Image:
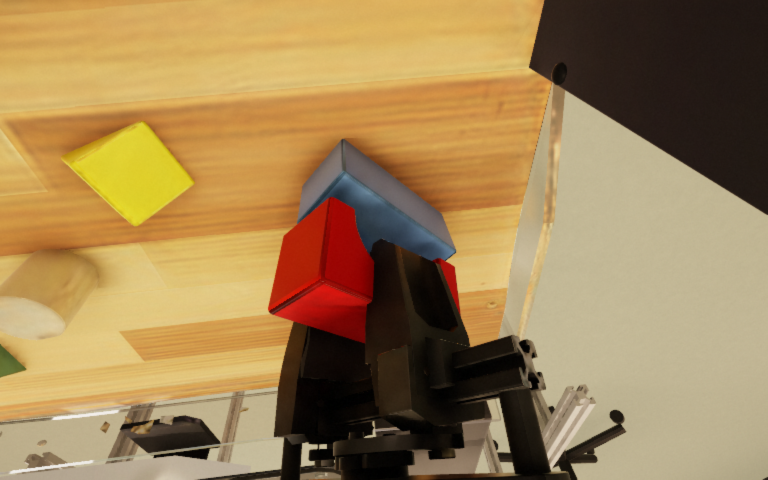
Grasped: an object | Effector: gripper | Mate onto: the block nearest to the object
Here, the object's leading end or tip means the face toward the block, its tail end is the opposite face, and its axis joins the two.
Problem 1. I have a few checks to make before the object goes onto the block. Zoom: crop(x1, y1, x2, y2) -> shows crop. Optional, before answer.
crop(210, 90, 500, 380)
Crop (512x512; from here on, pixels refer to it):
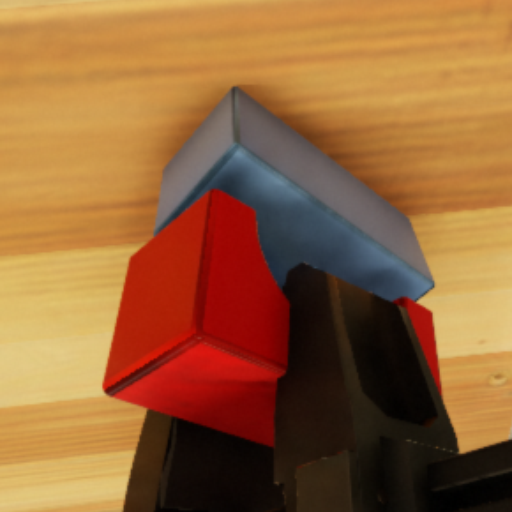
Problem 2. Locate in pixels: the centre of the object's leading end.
(290, 286)
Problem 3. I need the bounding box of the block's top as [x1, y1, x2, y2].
[149, 141, 439, 355]
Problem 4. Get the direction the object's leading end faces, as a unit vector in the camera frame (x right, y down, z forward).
[0.01, -0.81, 0.58]
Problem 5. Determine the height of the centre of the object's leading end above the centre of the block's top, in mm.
8.4 mm
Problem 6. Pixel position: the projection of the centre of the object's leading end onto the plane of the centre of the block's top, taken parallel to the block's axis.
(287, 261)
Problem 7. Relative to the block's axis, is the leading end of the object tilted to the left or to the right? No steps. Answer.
Right
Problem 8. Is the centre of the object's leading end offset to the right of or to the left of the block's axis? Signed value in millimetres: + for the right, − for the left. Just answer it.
-3.6
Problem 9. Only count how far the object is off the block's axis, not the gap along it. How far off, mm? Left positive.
3.6 mm
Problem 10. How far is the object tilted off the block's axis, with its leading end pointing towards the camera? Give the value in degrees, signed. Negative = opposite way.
15
